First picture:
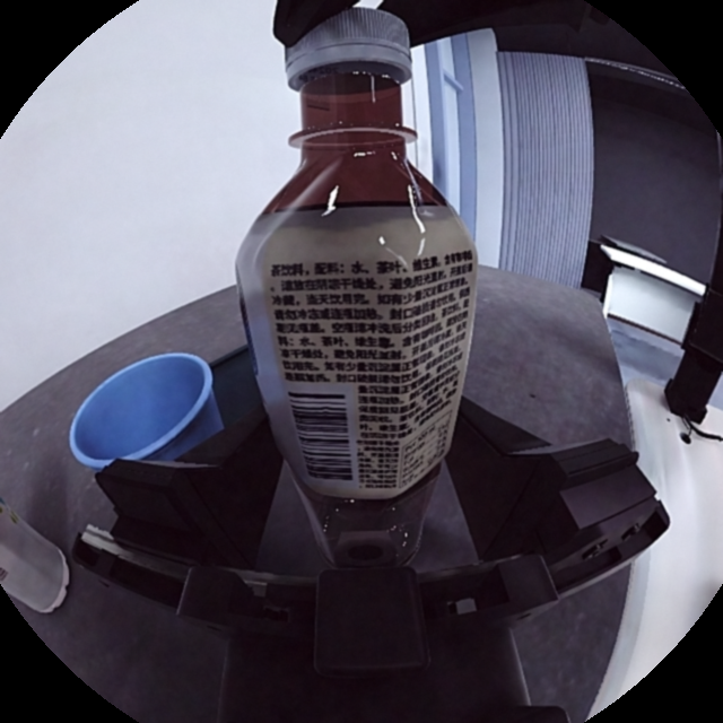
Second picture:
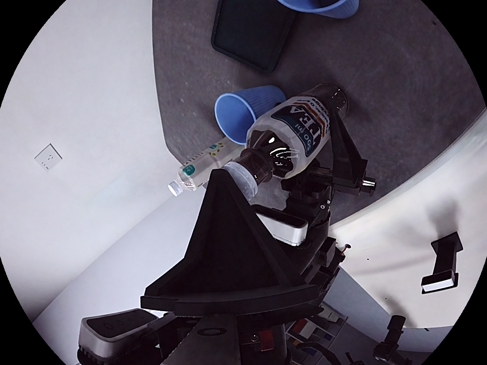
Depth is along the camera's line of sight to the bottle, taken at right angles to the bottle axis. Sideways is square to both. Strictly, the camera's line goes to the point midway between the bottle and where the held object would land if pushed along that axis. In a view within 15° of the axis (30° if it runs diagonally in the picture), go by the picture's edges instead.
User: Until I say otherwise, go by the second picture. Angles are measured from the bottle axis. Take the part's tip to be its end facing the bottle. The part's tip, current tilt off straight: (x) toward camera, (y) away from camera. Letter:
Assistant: x
